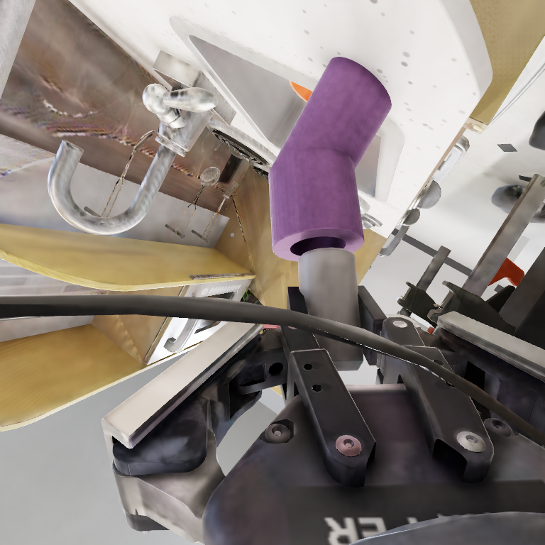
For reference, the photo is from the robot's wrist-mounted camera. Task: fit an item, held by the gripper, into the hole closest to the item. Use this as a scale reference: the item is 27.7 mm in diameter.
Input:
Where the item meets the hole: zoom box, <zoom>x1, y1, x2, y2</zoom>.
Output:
<zoom>260, 180, 490, 410</zoom>
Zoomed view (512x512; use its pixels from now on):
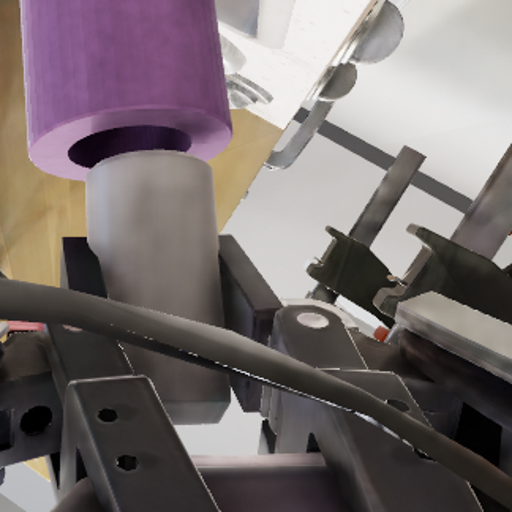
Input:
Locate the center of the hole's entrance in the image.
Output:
[129, 149]
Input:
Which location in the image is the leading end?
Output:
[147, 167]
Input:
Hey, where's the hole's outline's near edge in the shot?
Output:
[126, 126]
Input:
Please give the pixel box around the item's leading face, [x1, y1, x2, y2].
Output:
[86, 146, 210, 185]
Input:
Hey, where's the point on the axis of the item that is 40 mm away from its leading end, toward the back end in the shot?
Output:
[158, 351]
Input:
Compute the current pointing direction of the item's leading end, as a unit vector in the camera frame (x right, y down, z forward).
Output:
[-0.01, -0.96, 0.26]
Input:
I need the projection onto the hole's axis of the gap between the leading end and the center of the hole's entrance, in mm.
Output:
7 mm
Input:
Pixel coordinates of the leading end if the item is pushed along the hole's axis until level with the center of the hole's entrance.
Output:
[144, 139]
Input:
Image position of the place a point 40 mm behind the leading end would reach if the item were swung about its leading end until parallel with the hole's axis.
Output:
[166, 351]
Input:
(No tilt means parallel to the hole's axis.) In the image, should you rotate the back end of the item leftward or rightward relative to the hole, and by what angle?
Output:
Rightward, 2°
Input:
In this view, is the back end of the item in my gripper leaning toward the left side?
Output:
Yes
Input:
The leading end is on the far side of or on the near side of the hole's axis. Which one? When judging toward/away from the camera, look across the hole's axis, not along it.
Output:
Near side
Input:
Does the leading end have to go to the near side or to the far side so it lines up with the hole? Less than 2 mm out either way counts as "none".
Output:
Far side
